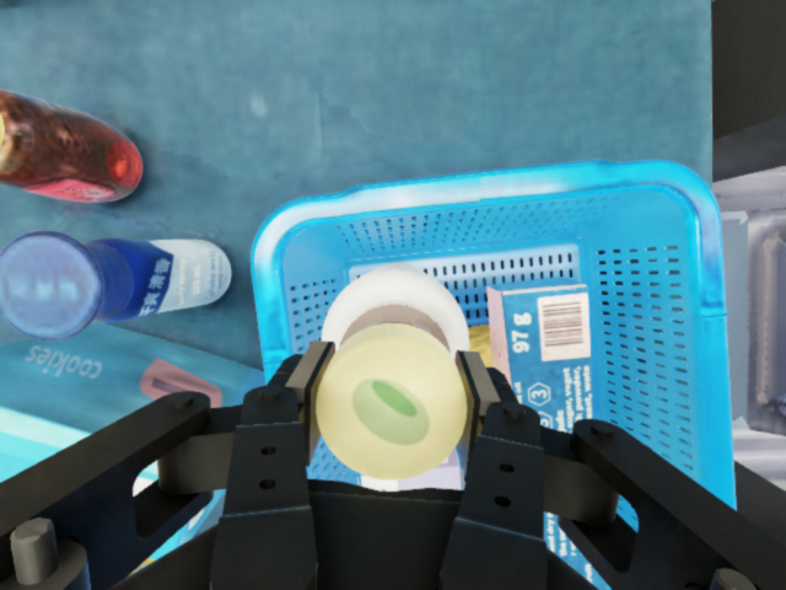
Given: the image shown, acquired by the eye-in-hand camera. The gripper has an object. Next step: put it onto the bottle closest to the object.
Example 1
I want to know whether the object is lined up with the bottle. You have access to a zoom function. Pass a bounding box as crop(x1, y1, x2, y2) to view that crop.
crop(270, 270, 510, 510)
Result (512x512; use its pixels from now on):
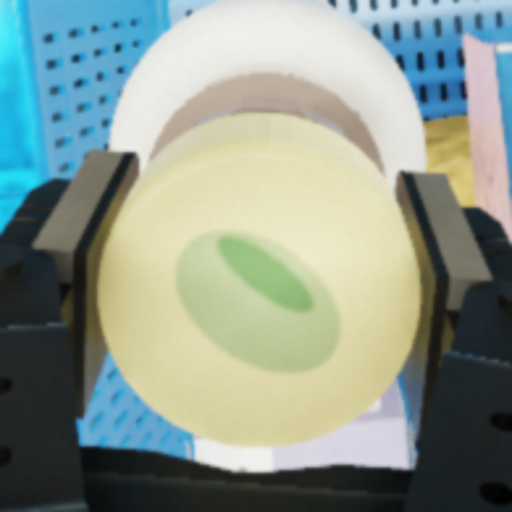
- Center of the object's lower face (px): (261, 250)
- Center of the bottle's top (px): (264, 215)
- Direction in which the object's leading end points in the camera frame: [0.02, -0.17, 0.99]
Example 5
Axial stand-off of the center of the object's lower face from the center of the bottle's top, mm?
Unclear when looking along the axis: about 7 to 24 mm. A side view would settle it.
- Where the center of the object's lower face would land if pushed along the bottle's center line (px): (263, 219)
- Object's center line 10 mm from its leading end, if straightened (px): (260, 271)
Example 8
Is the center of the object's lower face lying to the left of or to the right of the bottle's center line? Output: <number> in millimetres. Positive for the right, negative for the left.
-0.2
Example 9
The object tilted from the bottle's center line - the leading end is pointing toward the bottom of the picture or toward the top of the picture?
Up
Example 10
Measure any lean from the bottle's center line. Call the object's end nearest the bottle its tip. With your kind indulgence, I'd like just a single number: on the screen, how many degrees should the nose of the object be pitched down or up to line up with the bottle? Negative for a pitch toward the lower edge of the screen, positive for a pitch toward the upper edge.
-5°
